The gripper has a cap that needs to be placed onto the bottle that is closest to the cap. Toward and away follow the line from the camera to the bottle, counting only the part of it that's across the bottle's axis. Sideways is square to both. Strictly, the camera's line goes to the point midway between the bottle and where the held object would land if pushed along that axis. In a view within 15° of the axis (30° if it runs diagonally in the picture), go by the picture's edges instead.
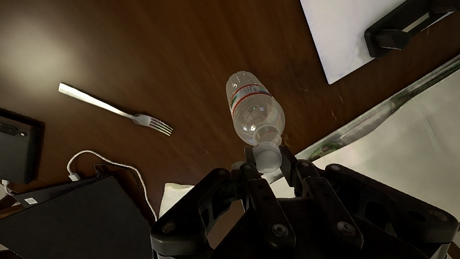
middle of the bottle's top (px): (269, 142)
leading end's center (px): (265, 154)
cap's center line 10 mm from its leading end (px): (267, 160)
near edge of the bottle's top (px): (265, 133)
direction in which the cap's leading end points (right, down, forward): [-0.03, -0.36, 0.93]
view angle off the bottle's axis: 39 degrees
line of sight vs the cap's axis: 33 degrees
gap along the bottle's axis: 10.4 mm
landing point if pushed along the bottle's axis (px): (262, 148)
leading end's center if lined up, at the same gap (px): (272, 148)

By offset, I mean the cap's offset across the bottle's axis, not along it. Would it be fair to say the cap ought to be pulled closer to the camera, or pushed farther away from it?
pulled

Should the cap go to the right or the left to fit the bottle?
It should go to the right.

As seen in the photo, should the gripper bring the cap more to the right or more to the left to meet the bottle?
It should bring it more to the right.

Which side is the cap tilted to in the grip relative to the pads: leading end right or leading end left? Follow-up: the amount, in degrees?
0 degrees

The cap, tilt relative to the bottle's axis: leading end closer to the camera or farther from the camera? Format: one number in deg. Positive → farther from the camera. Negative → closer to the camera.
9

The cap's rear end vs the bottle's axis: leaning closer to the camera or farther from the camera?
closer
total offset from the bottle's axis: 9.6 mm
